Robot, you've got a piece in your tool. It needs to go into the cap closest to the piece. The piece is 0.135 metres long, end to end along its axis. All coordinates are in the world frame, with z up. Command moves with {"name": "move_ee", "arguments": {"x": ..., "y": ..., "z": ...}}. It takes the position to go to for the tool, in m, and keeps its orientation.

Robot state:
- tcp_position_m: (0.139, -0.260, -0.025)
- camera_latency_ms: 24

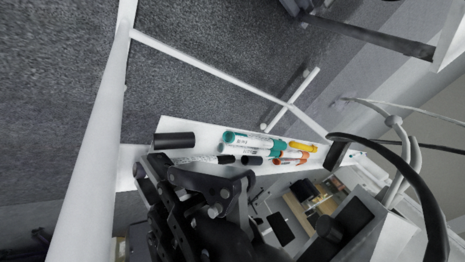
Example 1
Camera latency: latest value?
24 ms
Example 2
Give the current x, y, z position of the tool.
(0.139, -0.260, -0.025)
